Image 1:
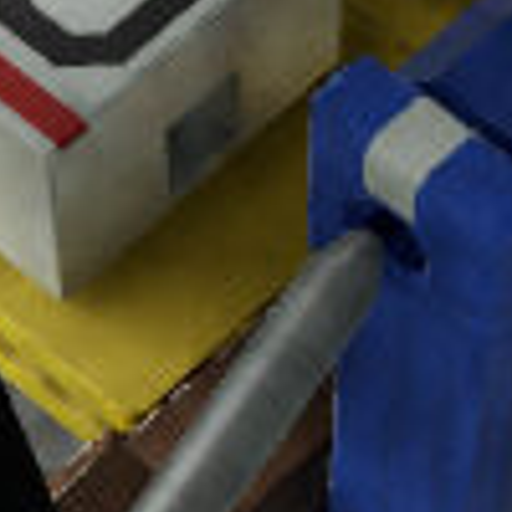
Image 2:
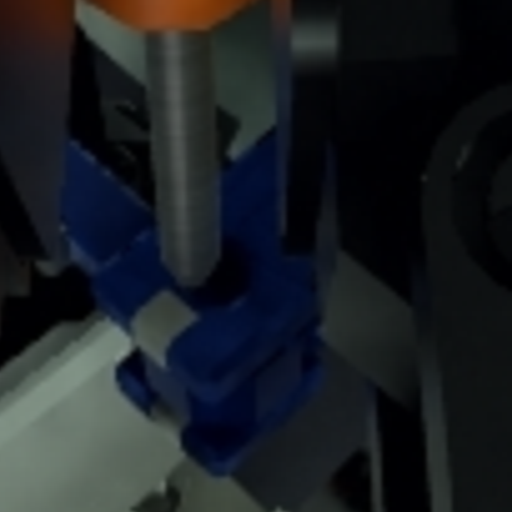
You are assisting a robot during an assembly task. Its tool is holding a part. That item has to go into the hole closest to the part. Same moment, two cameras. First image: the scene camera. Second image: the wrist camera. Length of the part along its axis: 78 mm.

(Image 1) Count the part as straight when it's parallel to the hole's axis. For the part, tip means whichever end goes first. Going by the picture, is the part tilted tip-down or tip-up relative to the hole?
tip-up
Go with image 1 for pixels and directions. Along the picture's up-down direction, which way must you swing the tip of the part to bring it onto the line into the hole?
Downward
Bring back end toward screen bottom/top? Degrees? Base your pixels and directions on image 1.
Toward screen top, 13°
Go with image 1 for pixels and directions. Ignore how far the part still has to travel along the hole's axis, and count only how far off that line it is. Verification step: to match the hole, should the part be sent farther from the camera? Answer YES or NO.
YES
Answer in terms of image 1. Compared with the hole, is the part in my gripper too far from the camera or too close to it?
It's too close to the camera.
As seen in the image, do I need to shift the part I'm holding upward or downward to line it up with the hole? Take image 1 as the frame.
downward
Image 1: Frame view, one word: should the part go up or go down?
down
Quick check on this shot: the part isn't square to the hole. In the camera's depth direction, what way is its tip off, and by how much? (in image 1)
Toward the camera, 5°
